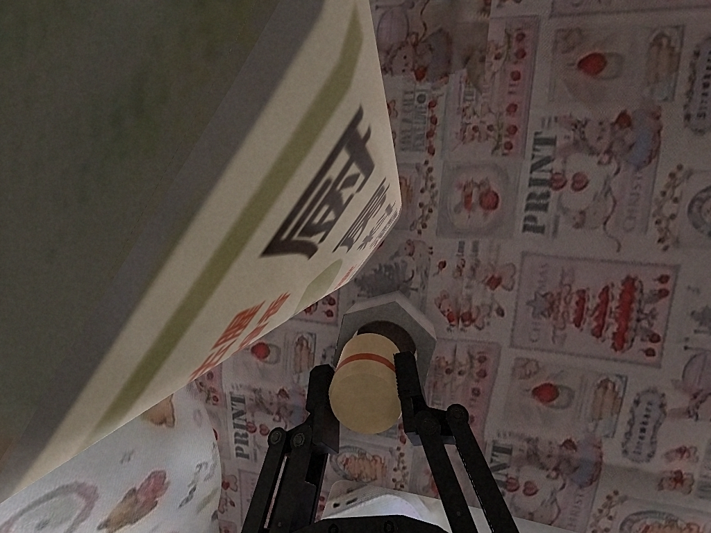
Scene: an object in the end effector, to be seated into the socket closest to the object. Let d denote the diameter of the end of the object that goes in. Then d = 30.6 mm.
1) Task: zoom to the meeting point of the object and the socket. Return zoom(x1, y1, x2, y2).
zoom(330, 280, 500, 450)
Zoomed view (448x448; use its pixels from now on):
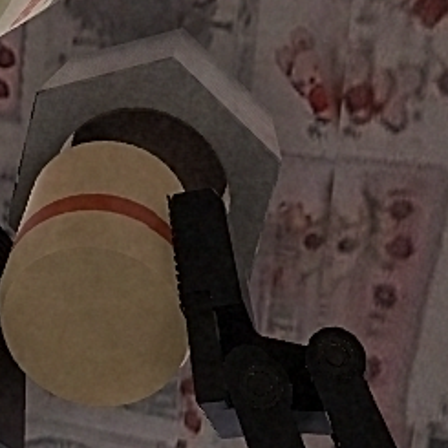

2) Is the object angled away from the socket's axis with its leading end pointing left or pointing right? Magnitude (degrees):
Left, 7 deg

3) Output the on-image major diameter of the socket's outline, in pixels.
182 px

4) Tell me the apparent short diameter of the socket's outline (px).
168 px

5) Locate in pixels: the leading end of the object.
(109, 213)

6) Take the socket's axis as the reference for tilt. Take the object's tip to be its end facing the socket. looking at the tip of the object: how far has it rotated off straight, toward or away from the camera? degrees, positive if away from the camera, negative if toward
-9°

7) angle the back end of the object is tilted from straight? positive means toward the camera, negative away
-9°

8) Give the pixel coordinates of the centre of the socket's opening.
(138, 194)

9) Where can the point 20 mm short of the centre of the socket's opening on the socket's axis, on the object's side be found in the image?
(125, 237)

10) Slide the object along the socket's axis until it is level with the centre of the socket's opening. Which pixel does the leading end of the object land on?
(111, 207)

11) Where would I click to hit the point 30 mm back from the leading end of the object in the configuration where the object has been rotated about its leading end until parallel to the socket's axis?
(80, 289)

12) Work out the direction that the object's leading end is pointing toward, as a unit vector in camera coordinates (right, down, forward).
[0.13, -0.25, 0.96]

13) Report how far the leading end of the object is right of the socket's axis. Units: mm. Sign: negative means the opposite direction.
-4.1

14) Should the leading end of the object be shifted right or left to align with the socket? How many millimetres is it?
Right, 4.1 mm

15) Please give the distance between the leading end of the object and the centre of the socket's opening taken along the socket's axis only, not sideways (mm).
3.1 mm

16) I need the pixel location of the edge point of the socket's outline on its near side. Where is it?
(166, 112)

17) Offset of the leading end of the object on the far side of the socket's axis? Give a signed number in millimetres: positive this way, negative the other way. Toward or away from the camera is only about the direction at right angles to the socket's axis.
4.3

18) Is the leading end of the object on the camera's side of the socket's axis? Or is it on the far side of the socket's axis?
Far side
